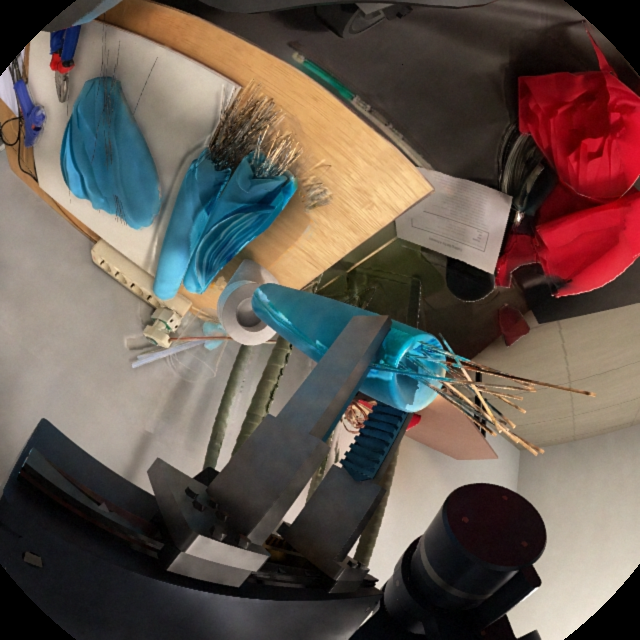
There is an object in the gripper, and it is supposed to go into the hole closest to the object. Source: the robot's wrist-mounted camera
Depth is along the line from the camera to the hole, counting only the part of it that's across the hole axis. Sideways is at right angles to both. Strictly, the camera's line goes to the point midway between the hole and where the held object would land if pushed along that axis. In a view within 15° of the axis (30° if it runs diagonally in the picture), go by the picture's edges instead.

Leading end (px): (270, 302)
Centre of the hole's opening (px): (253, 314)
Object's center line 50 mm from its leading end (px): (290, 312)
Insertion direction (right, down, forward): [-0.48, -0.20, 0.86]
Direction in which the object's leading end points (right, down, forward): [-0.46, -0.21, 0.86]
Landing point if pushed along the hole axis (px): (254, 295)
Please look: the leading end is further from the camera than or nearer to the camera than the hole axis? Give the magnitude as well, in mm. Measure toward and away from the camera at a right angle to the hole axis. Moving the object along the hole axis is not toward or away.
Nearer, 10 mm
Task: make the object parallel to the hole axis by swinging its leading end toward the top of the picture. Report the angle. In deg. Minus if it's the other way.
-1.1
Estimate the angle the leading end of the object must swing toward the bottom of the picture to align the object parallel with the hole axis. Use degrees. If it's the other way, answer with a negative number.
1.1
